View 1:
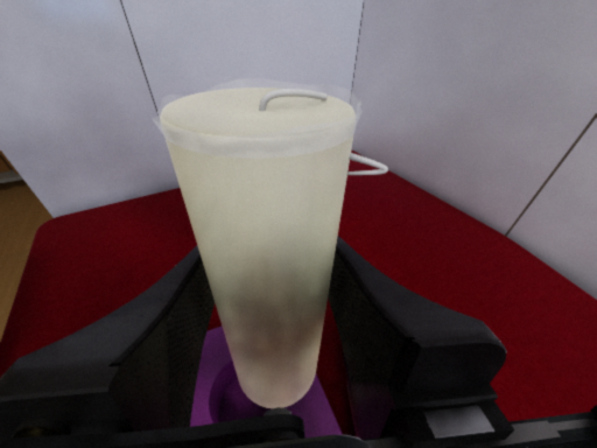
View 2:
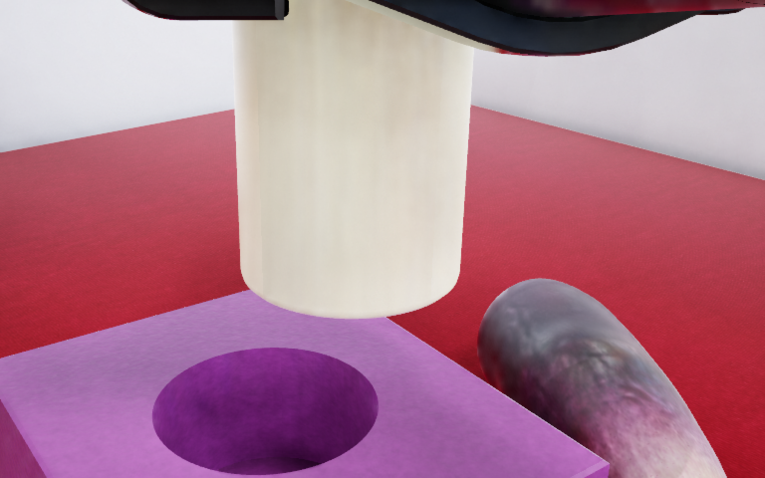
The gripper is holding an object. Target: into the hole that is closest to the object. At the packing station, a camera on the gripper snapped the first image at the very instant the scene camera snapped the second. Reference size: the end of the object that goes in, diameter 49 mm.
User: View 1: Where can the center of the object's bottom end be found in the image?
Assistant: (277, 363)

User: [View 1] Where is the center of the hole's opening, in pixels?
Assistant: (247, 392)

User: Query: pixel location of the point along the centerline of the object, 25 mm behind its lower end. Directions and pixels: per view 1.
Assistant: (276, 343)

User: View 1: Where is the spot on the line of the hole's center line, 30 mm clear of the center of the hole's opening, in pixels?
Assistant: (242, 374)

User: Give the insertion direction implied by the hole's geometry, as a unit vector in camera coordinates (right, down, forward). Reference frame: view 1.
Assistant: [-0.02, 0.77, 0.64]

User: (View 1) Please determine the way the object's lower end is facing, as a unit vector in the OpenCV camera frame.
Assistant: [-0.03, 0.79, 0.62]

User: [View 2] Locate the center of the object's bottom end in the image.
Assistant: (350, 273)

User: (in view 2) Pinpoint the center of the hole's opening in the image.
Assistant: (267, 403)

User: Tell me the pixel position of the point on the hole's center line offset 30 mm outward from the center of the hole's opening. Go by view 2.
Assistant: (263, 283)

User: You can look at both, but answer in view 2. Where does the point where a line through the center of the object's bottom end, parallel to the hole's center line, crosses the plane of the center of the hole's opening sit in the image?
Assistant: (349, 376)

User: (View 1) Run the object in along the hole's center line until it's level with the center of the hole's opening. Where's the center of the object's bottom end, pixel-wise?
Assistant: (278, 379)

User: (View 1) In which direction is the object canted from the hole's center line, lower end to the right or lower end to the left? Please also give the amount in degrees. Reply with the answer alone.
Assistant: 1° left

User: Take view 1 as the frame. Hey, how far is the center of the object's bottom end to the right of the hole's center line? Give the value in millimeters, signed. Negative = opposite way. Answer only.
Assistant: 21.8

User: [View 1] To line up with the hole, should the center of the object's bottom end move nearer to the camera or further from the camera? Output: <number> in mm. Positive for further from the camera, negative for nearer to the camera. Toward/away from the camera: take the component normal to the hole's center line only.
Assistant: -1.0

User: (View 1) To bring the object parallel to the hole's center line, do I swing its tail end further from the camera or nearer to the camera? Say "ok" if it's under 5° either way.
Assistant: ok

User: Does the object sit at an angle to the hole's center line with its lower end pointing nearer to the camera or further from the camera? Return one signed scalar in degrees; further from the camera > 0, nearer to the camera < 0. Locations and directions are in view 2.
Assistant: -1

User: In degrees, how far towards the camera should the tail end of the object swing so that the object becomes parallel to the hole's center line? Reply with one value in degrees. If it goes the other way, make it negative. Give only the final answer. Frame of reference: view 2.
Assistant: 1

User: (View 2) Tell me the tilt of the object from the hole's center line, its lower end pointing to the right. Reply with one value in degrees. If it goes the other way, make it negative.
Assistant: 0
